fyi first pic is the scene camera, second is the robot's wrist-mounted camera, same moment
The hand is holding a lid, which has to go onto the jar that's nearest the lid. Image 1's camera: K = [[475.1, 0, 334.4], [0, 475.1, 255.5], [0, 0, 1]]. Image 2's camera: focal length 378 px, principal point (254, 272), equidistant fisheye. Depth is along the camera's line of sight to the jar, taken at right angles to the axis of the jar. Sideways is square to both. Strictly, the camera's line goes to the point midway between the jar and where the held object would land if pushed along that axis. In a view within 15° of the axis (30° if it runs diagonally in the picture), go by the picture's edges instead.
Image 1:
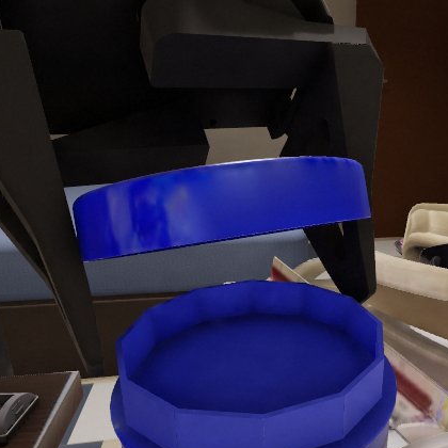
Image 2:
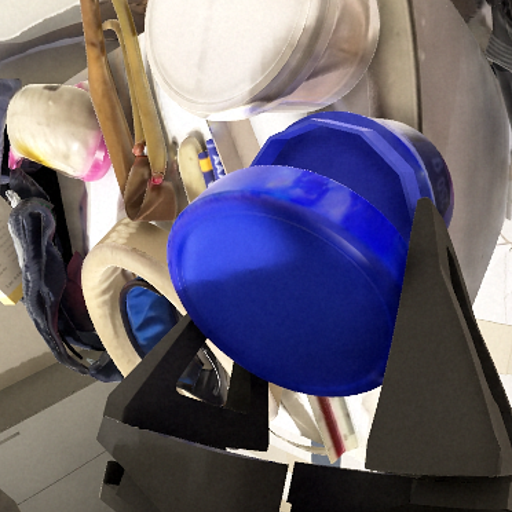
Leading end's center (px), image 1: (235, 239)
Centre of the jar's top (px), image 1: (256, 331)
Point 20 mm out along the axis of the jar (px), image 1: (253, 261)
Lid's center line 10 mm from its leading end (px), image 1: (229, 202)
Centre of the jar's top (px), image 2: (317, 222)
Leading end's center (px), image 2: (296, 282)
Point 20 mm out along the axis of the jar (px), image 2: (284, 237)
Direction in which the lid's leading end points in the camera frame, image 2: [0.47, -0.61, 0.64]
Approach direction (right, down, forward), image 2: [0.63, -0.32, 0.71]
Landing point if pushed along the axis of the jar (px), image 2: (330, 261)
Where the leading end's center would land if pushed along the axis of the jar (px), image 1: (239, 309)
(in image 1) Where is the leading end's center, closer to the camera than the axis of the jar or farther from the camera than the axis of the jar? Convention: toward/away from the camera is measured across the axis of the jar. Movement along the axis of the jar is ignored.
Farther
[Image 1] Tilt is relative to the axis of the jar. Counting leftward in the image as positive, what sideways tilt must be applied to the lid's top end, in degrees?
-7.1°
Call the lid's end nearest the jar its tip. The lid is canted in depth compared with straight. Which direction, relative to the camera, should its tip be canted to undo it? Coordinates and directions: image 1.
Away from the camera
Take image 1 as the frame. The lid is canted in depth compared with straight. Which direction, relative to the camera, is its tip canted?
Toward the camera
